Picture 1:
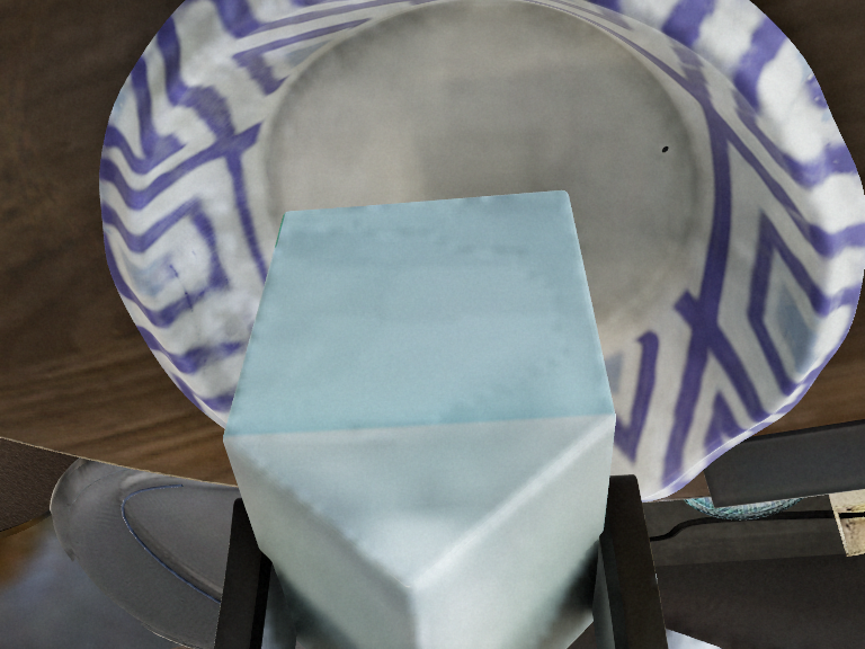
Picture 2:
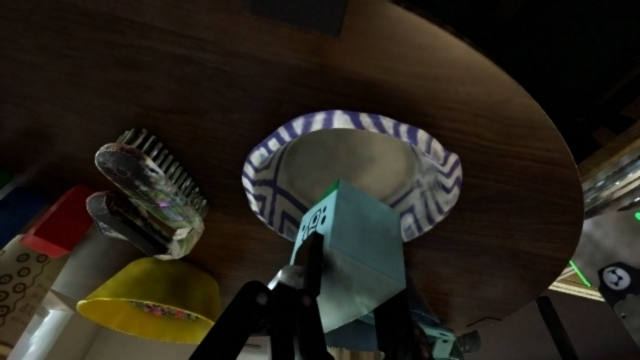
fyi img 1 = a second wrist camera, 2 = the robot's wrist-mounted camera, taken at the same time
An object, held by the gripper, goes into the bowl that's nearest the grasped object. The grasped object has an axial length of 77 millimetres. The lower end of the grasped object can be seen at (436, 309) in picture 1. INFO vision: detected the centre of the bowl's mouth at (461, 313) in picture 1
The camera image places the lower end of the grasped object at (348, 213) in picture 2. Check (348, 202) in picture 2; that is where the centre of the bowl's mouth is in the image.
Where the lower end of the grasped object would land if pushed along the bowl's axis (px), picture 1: (439, 292)
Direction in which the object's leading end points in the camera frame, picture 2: [0.16, -0.67, 0.73]
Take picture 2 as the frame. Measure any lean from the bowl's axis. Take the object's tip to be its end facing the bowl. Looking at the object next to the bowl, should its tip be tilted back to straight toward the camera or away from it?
Its tip should be tilted back toward the camera.
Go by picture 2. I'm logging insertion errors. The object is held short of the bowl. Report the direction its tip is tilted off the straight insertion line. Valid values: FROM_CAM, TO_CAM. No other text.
FROM_CAM
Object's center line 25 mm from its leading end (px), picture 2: (345, 243)
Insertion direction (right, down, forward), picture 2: [0.07, -0.72, 0.69]
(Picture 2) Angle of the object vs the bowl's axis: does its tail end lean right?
No
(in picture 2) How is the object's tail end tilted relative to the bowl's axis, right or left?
Left
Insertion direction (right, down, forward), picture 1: [0.12, -0.65, 0.75]
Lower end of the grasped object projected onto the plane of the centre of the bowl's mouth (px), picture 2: (348, 208)
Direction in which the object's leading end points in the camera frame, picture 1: [0.01, -0.65, 0.76]
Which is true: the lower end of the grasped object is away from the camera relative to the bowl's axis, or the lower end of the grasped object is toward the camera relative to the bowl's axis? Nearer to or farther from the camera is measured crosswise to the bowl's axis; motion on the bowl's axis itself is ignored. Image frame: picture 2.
Away
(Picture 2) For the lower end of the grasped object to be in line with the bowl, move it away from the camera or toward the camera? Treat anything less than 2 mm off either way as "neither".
Toward
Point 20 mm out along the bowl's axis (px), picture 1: (451, 383)
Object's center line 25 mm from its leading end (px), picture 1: (435, 401)
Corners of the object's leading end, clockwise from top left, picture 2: (338, 176), (400, 211), (356, 243), (302, 216)
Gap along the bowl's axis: 5.1 mm
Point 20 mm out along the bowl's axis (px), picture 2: (348, 225)
